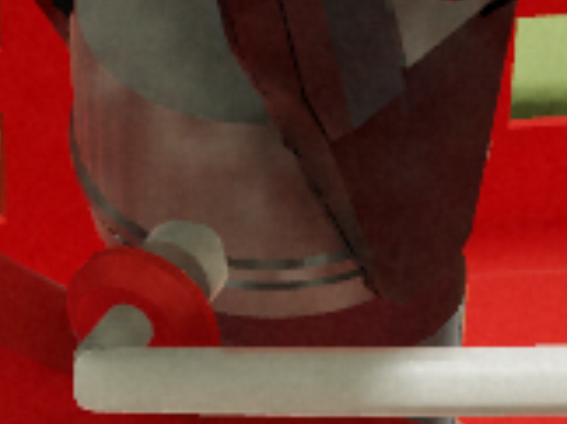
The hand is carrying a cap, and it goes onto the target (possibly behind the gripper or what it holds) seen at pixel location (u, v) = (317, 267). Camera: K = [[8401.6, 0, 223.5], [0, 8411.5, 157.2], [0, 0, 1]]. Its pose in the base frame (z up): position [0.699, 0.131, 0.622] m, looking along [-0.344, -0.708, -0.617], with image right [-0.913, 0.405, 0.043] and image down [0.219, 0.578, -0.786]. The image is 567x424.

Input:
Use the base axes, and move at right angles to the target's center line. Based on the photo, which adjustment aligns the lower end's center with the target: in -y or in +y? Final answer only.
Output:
+y
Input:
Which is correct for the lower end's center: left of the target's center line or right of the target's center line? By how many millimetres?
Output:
left, 2.8 mm
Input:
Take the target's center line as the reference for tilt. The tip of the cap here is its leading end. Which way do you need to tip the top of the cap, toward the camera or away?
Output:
away
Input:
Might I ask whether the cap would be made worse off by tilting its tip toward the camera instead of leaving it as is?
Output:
No
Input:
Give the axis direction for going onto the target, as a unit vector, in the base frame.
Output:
[0.00, 0.00, -1.00]
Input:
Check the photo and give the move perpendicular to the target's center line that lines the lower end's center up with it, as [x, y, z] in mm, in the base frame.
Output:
[-2.1, 2.0, 0.0]
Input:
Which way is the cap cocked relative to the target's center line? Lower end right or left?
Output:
right
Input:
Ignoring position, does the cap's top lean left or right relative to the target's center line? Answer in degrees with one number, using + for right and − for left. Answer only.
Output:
-6
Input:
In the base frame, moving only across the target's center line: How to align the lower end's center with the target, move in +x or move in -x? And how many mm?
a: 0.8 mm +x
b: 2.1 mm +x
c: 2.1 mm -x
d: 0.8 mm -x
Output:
c
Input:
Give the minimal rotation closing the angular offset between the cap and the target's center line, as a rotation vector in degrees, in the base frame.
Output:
[3, -8, 0]
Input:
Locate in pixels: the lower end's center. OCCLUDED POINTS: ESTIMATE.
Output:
[284, 181]
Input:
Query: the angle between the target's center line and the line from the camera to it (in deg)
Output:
51 degrees
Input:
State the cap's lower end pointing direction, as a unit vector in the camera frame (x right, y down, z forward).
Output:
[0.06, 0.72, 0.69]
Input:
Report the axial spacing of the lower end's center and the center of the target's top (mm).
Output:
7.0 mm
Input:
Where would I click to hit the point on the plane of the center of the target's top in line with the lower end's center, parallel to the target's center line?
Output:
[279, 257]
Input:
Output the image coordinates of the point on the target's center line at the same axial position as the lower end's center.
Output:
[322, 191]
